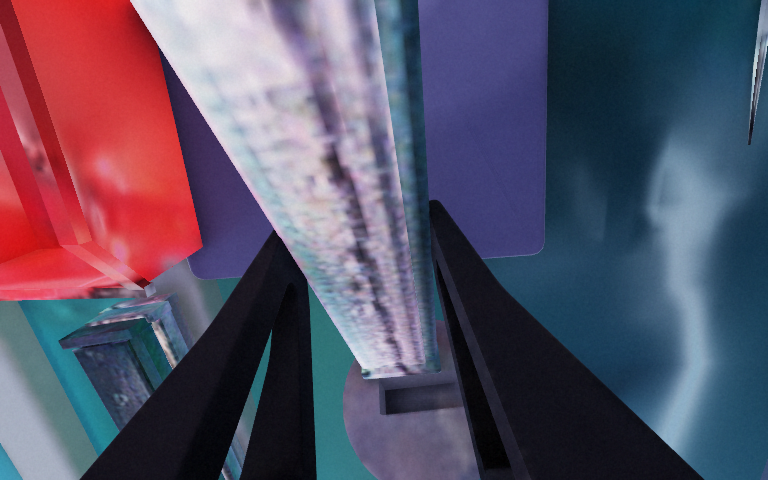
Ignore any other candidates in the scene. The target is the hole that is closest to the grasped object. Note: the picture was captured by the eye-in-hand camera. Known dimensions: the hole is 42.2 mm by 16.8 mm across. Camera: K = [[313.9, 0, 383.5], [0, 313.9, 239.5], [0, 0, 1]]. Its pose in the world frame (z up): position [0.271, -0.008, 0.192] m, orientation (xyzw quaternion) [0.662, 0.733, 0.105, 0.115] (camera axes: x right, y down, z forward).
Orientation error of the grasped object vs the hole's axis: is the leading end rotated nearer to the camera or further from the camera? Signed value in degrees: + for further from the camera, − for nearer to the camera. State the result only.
3
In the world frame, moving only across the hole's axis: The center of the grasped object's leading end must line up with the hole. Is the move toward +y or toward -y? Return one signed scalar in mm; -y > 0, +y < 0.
-10.1
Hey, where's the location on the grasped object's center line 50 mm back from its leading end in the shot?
(387, 320)
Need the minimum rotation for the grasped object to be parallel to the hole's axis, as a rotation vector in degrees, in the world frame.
[2, -3, 1]
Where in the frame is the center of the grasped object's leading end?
(401, 362)
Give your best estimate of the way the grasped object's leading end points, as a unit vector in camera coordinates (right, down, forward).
[0.15, 0.63, 0.76]
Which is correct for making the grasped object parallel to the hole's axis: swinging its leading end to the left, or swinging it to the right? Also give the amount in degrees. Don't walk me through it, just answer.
Right, 1 degree
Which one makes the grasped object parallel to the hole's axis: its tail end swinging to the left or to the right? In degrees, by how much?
Left, 1 degree
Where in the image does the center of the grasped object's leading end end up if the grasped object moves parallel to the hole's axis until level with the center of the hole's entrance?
(401, 363)
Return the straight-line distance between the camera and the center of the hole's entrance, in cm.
17.1 cm
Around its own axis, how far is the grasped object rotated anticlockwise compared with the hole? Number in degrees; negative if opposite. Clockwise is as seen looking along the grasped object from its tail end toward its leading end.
-1
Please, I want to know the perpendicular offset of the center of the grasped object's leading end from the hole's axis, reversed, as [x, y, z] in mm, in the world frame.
[4.7, 10.1, 13.2]
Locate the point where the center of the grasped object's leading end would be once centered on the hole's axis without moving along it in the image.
(421, 391)
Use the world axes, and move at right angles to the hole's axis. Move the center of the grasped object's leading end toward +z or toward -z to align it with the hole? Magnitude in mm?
+z, 13.2 mm
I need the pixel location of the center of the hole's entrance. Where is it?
(421, 391)
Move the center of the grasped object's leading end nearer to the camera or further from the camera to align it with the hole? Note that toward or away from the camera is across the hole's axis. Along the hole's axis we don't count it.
Nearer
